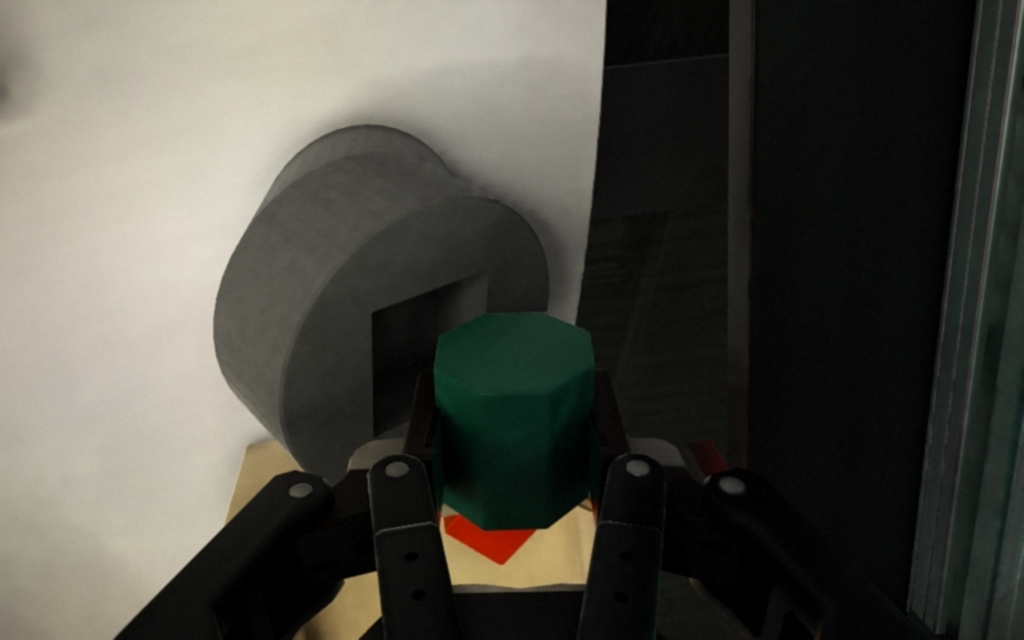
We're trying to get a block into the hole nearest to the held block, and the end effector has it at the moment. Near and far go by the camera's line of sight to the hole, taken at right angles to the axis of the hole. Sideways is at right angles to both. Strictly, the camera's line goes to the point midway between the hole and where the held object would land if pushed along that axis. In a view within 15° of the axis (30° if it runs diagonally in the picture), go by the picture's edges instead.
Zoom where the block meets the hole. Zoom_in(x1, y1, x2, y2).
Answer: zoom_in(300, 220, 710, 630)
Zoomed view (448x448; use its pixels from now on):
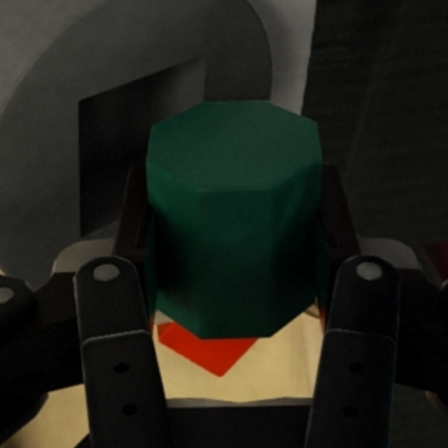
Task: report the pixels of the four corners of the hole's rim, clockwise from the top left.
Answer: (77, 100), (206, 54), (197, 182), (80, 237)
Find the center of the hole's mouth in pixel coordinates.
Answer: (143, 145)
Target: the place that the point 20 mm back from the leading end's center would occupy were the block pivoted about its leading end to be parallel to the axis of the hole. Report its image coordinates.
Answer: (234, 228)
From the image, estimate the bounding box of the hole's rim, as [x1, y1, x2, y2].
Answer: [77, 54, 206, 237]
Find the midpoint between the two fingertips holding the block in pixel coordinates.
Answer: (233, 194)
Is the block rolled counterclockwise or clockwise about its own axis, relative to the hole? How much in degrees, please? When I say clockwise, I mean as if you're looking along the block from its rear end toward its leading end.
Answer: 1° counterclockwise
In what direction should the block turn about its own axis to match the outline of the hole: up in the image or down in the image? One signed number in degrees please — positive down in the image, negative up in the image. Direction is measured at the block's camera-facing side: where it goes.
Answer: -1
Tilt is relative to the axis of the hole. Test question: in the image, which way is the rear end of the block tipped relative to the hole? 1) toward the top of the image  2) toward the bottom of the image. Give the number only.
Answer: 1
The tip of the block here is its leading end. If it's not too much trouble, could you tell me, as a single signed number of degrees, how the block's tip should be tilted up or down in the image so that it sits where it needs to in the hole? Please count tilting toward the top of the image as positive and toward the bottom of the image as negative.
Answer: +7°
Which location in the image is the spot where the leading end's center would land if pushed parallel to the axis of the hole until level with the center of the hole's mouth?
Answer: (130, 147)
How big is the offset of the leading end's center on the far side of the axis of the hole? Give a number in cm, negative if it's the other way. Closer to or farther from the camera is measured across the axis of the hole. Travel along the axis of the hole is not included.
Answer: -0.4
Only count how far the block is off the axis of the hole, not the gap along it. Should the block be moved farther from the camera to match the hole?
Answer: Yes
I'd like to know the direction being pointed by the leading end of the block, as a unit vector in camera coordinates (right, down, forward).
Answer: [-0.71, -0.32, 0.62]
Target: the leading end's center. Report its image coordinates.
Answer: (179, 185)
